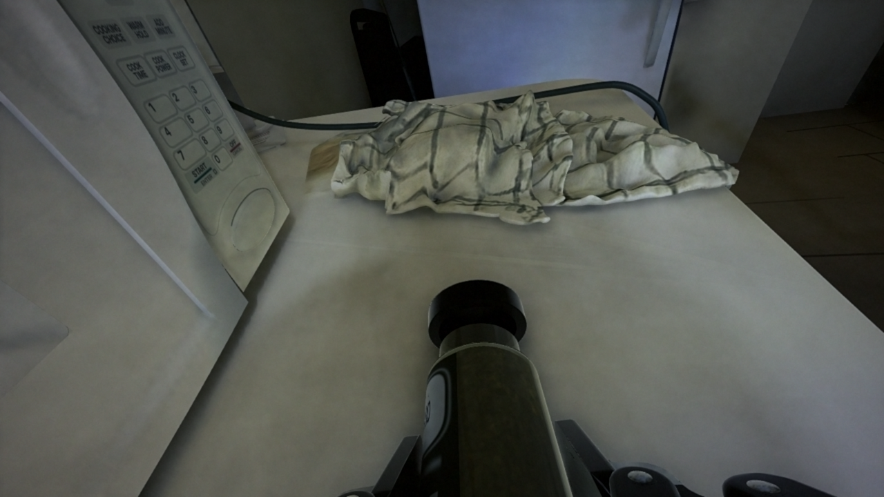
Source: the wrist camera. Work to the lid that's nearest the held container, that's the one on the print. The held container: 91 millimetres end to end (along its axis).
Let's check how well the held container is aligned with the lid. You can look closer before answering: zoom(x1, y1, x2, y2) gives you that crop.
zoom(370, 237, 630, 497)
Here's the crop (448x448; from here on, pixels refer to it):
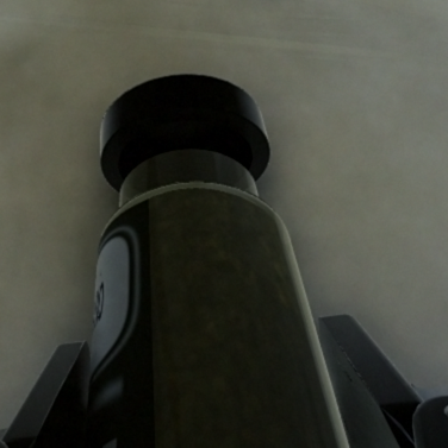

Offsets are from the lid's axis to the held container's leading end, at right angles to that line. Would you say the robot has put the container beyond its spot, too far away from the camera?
Yes

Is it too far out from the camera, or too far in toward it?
Too far out from the camera, 3.1 mm.

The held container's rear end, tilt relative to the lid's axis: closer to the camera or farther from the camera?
closer

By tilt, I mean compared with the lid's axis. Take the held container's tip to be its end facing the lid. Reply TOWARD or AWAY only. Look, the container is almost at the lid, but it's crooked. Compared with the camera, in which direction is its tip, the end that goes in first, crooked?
AWAY

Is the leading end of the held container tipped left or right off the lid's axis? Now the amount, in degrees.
1° right
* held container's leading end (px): (187, 198)
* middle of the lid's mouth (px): (185, 163)
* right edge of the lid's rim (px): (252, 156)
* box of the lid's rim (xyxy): [118, 121, 251, 199]
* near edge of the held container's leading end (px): (182, 149)
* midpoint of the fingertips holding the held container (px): (207, 379)
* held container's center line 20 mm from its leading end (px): (195, 270)
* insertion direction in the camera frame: [-0.02, -0.64, 0.77]
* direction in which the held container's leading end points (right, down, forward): [0.02, -0.52, 0.85]

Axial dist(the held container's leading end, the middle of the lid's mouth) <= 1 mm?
no
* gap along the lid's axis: 8.3 mm
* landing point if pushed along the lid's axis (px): (184, 170)
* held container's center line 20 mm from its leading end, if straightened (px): (197, 278)
